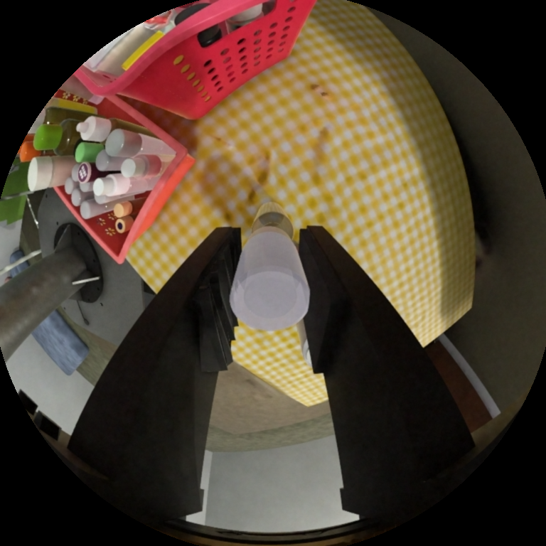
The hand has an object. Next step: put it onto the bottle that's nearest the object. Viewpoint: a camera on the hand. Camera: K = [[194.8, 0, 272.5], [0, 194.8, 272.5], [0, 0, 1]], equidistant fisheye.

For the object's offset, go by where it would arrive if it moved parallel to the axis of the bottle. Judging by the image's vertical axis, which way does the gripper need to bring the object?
Down
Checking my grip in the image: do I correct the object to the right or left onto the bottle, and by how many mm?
Right, 2 mm
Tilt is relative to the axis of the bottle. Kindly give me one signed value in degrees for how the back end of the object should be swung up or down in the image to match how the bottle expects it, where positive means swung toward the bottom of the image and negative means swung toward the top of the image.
-2°
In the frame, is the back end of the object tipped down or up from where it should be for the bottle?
down
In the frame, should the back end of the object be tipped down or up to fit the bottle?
up
